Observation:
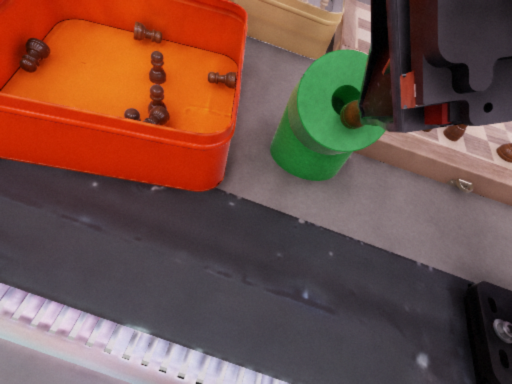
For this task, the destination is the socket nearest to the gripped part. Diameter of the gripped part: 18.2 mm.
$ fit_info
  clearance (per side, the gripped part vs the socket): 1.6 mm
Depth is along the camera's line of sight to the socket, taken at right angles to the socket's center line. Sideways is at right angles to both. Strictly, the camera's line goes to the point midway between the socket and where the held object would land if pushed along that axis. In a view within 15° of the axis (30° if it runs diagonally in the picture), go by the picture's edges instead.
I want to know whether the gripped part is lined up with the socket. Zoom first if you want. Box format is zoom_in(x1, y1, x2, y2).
zoom_in(300, 60, 400, 160)
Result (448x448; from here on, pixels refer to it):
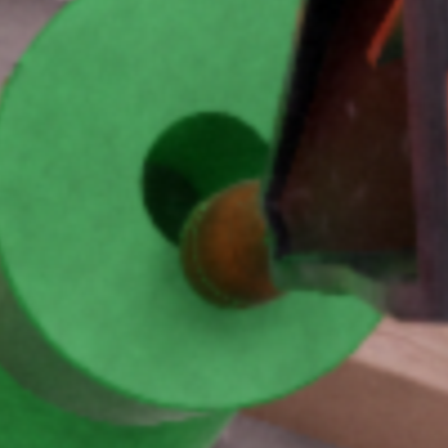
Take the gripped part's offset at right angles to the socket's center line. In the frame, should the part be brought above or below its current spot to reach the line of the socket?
Above
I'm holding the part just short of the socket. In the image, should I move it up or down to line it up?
up
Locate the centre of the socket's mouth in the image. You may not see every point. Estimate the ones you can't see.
(210, 183)
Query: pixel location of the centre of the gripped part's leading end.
(236, 251)
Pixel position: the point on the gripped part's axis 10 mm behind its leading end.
(263, 238)
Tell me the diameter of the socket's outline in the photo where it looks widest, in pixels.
144 px
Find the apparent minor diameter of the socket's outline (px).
137 px
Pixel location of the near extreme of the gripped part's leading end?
(184, 280)
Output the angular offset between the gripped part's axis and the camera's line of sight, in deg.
24 deg
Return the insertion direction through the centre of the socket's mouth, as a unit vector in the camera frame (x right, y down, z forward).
[-0.08, -0.06, 1.00]
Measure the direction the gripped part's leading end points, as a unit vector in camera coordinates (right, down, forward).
[-0.07, -0.06, 1.00]
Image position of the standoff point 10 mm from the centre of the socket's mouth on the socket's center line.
(235, 167)
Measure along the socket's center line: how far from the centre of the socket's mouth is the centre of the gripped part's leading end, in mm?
1.8 mm
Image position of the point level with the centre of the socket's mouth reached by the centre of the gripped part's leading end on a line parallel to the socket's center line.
(231, 253)
